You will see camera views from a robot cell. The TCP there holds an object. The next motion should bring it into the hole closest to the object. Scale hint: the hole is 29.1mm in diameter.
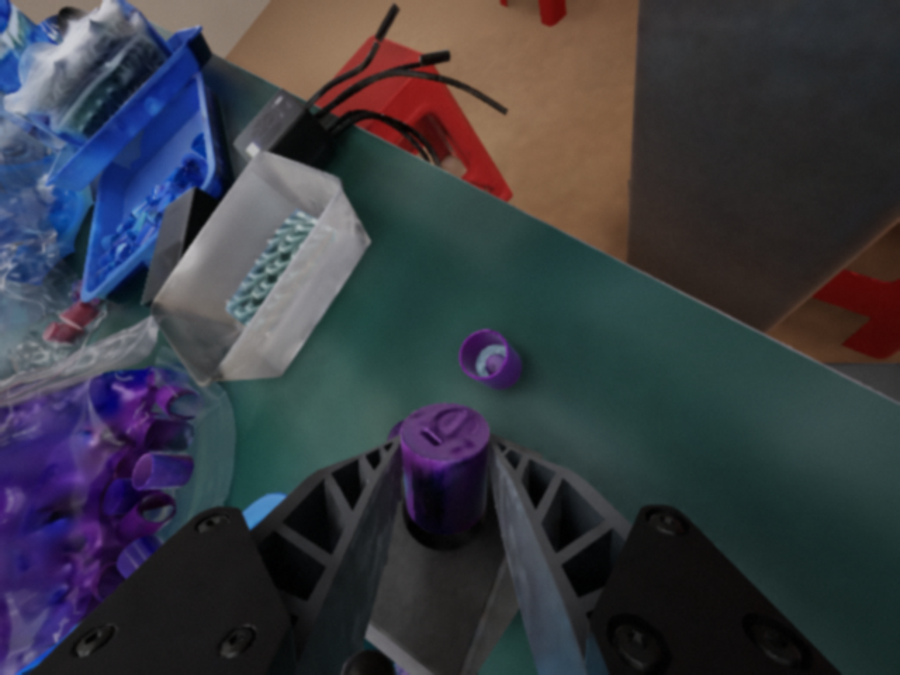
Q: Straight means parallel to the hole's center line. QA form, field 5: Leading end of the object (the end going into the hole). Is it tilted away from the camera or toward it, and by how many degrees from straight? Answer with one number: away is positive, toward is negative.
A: -11°
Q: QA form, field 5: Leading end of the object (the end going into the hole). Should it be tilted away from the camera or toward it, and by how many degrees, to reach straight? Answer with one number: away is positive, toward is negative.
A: 11°
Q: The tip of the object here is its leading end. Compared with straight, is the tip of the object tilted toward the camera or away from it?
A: The tip is tilted 11° toward the camera.
